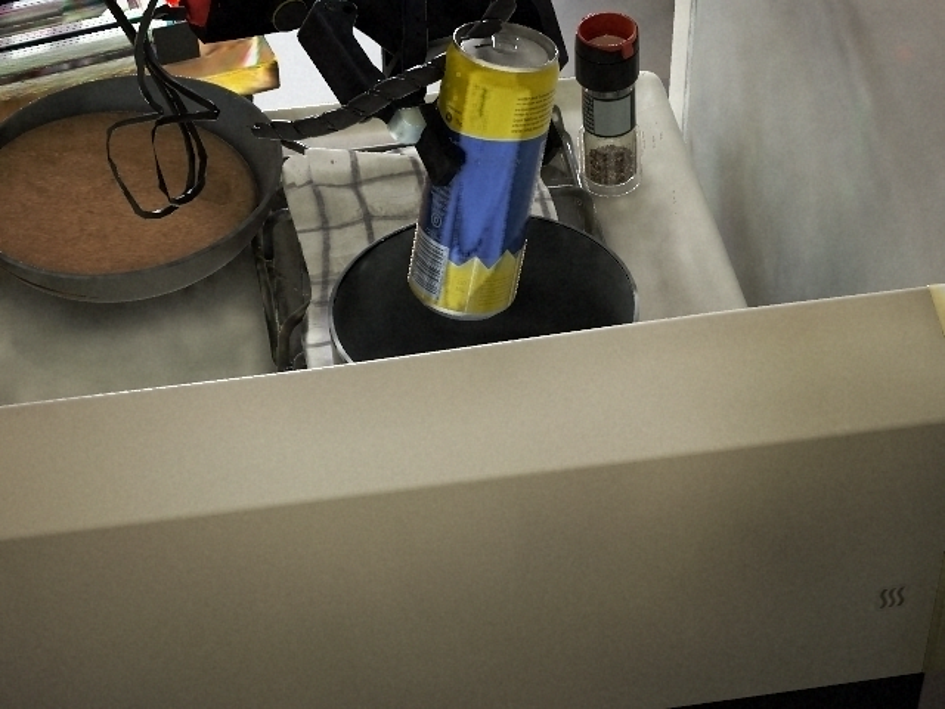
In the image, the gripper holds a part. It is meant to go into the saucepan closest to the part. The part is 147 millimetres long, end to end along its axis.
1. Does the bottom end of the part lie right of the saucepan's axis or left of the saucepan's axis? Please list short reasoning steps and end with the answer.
Bottom at (459, 296), saucepan at (483, 304)
Gap along the axis ≈ 5.4 mm
Pushed straight in, it lands at (460, 304)
Its miss has a component of 23.2 px left
Scale that way ≈ 1.89 px/mm
Offset = 23.2 / 1.89 = 12.3 mm
Answer: left
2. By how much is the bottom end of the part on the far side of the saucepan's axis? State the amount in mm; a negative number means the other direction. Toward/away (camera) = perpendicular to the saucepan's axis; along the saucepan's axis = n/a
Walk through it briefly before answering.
Bottom at (459, 296), saucepan at (483, 304)
Gap along the axis ≈ 5.4 mm
Pushed straight in, it lands at (460, 304)
Its miss has a component of 0.8 px farther from the camera
Scale that way ≈ 1.24 px/mm
Offset = 0.8 / 1.24 = 0.6 mm
Answer: 0.6
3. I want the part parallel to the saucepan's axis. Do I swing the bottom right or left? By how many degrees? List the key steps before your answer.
Bottom at (459, 296)
50 mm back along its center line: (474, 215)
If it were straight, that would be at (457, 222)
The difference has a component of 17.4 px right
At about 1.95 px/mm, that's 17.4 / 1.95 = 8.9 mm
Its back end leans asin(8.9 / 50) = 10° that way, so its bottom points left
Answer: right, 10°
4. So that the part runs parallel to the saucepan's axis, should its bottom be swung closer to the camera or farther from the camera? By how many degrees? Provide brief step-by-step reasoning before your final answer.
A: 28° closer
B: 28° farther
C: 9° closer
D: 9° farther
If it were straight, the part would be seen about 49° from end-on
It's seen about 58° from end-on
Its back end leans 58 - 49 = 9° farther from the camera, so its bottom points closer to the camera
Answer: D
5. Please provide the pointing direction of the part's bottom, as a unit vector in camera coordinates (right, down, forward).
[-0.16, 0.82, 0.55]
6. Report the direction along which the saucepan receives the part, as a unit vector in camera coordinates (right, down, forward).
[0.02, 0.74, 0.67]
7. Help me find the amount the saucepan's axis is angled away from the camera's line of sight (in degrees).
49°
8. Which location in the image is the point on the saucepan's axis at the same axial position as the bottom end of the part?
(483, 297)
